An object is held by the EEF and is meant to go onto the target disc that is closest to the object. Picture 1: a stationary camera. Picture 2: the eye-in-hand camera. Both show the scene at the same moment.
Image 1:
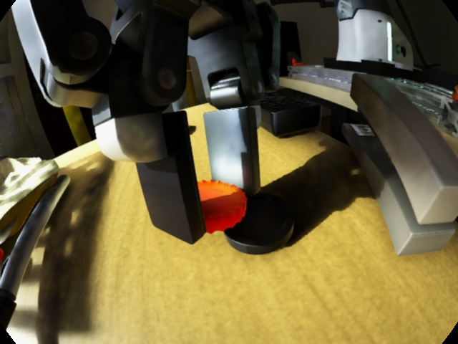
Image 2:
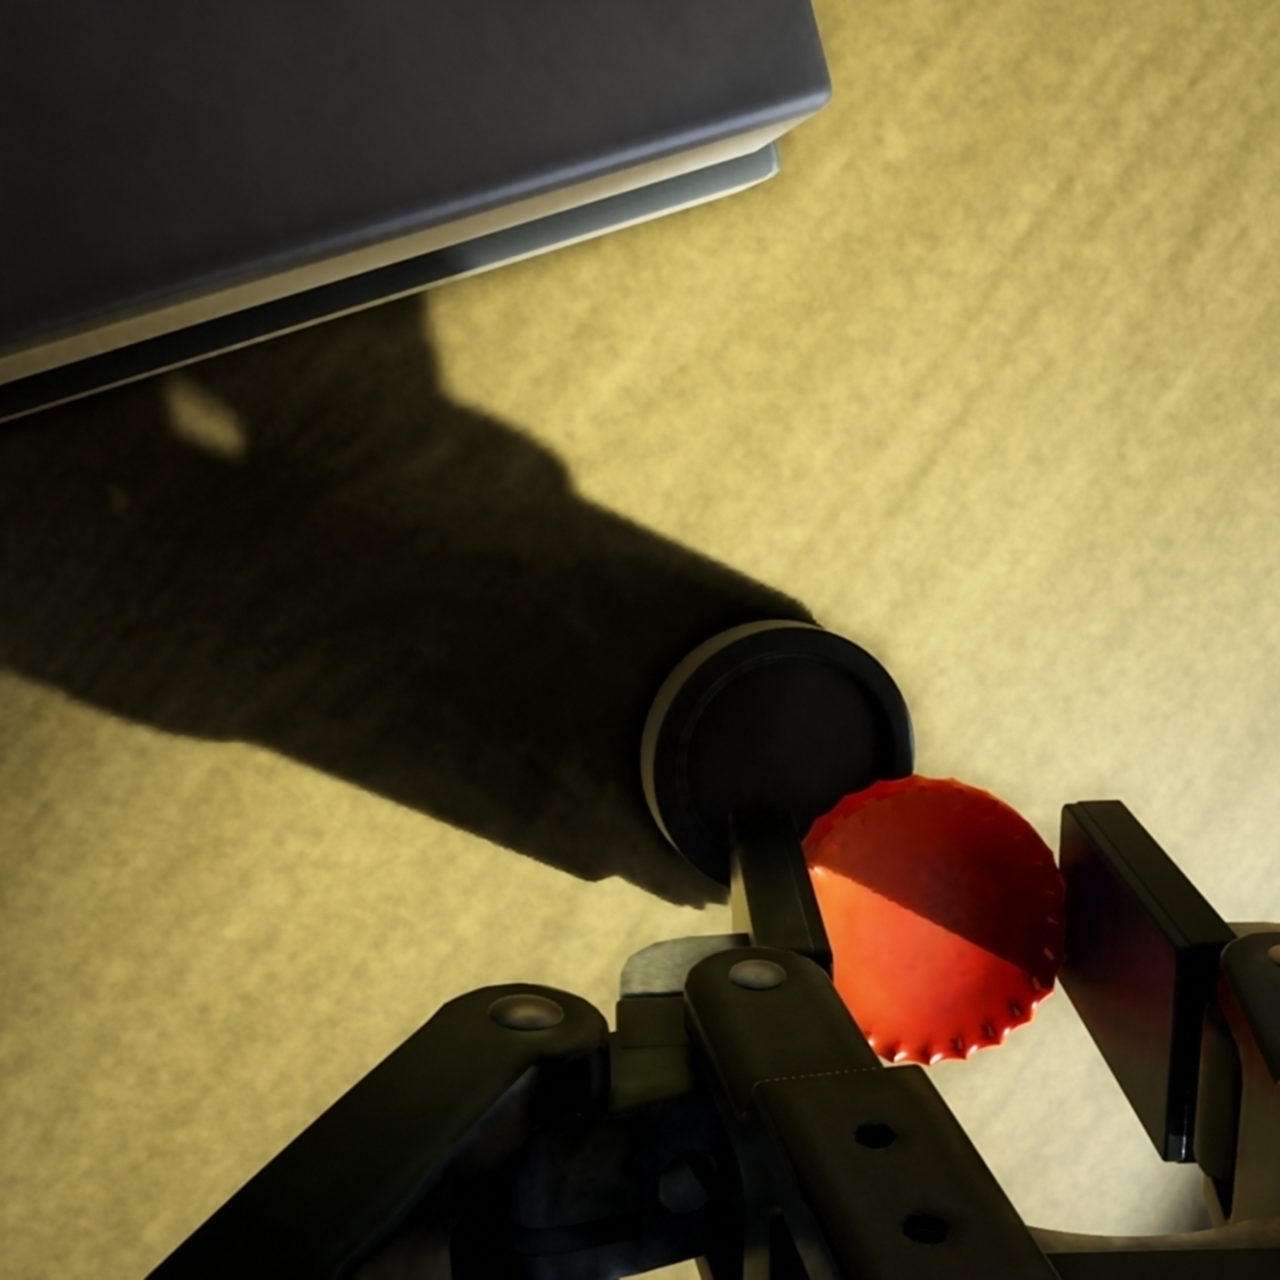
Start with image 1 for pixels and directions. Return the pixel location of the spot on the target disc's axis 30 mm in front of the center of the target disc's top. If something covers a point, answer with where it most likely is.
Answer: [250, 153]
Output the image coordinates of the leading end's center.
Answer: [206, 209]
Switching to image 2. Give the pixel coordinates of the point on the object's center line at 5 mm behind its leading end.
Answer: [925, 924]
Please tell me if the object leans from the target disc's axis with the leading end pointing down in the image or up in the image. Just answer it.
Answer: Down
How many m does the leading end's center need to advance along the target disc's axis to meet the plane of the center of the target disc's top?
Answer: 0.0085 m
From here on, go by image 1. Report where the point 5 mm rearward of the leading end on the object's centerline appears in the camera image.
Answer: [205, 199]
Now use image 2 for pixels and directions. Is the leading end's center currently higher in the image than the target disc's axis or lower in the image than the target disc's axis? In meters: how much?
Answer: Lower, 0.0158 m
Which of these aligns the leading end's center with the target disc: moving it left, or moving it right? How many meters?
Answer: Left, 0.0126 m
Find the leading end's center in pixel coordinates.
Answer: [916, 910]
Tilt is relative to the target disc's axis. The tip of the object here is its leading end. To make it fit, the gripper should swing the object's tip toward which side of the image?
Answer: Left
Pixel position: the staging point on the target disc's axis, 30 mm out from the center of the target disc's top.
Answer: [894, 837]
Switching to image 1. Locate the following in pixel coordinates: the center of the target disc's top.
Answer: [257, 215]
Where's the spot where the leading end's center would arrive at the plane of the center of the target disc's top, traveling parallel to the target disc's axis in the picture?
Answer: [211, 223]
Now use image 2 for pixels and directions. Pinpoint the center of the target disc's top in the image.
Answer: [788, 764]
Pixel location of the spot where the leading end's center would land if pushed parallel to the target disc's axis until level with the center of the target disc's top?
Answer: [886, 887]
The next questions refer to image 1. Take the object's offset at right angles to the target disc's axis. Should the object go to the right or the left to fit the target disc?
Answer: It should go to the right.
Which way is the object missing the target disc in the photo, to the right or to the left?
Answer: It's missing it to the left.
